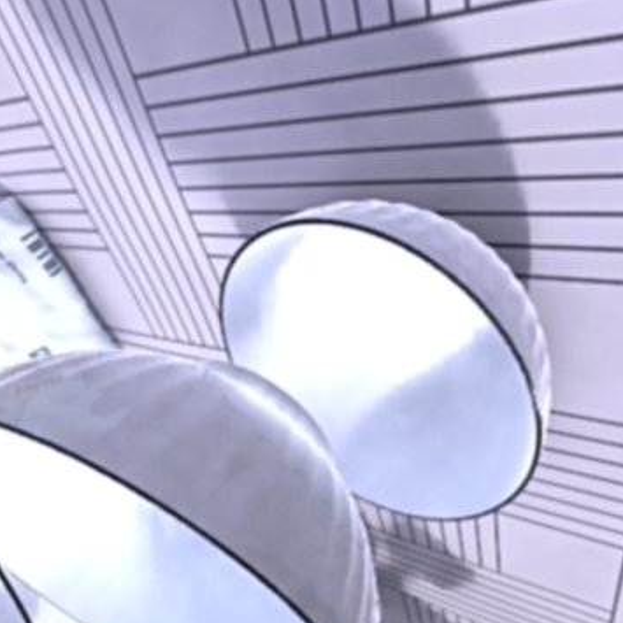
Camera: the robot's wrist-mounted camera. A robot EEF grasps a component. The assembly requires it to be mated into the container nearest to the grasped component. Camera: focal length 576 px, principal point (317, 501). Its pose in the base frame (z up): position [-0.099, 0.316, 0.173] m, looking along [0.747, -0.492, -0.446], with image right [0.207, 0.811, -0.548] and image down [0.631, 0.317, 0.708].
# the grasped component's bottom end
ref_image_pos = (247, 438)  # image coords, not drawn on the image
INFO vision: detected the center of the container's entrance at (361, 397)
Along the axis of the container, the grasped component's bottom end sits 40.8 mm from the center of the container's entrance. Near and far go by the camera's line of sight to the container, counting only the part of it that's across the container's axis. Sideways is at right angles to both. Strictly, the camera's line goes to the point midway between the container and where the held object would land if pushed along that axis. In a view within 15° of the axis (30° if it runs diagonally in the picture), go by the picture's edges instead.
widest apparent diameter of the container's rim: 363 px
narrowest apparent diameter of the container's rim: 231 px
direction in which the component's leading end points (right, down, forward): [0.43, -0.74, 0.52]
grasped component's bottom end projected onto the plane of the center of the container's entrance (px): (326, 352)
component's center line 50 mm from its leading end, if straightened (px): (123, 574)
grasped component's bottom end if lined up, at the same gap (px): (290, 485)
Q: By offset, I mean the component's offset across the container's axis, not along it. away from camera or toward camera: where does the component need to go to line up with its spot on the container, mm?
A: away from camera, 5.0 mm
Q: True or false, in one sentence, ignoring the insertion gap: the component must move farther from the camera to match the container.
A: True, it must move farther from the camera.
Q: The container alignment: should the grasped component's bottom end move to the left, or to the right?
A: right
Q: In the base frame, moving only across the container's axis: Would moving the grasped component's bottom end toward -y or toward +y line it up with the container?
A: +y
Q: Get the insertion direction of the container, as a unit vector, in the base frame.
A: [0.00, 0.00, -1.00]
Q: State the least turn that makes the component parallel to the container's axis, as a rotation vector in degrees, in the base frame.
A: [8, 0, 0]
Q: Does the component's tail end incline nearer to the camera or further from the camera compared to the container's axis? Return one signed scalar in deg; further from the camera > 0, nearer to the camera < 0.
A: -6
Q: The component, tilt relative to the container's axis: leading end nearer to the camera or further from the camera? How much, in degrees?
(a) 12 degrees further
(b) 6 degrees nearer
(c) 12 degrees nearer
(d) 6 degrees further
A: d
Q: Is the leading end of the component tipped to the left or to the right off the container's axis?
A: left
